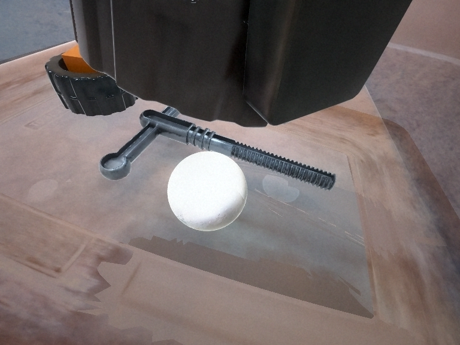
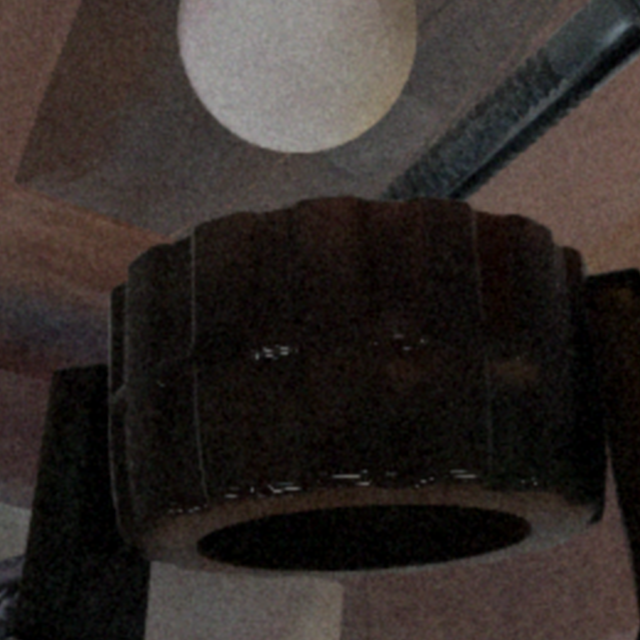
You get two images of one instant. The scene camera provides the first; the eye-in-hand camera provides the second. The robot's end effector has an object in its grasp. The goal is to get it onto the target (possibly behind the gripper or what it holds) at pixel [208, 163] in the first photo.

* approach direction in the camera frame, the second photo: [-0.04, -0.84, 0.55]
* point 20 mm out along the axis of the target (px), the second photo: (304, 221)
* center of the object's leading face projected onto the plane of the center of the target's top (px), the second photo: (339, 114)
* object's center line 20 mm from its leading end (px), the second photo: (358, 449)
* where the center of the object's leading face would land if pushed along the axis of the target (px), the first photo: (205, 153)
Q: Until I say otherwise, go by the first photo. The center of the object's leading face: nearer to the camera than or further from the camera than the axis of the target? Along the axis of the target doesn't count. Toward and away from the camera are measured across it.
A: further
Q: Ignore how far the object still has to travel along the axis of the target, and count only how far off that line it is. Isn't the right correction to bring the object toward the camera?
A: Yes
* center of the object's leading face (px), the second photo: (349, 300)
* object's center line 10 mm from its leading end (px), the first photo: (212, 31)
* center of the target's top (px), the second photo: (300, 115)
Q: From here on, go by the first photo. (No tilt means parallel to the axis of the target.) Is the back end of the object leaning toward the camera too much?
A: No
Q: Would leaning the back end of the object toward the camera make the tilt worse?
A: No
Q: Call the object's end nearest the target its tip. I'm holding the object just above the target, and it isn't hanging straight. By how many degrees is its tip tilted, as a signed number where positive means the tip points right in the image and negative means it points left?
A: -14°
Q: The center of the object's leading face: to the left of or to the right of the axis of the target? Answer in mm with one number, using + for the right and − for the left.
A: -1.0
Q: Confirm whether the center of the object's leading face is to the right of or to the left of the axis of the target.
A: left
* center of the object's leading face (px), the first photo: (204, 69)
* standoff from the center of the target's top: 33.7 mm
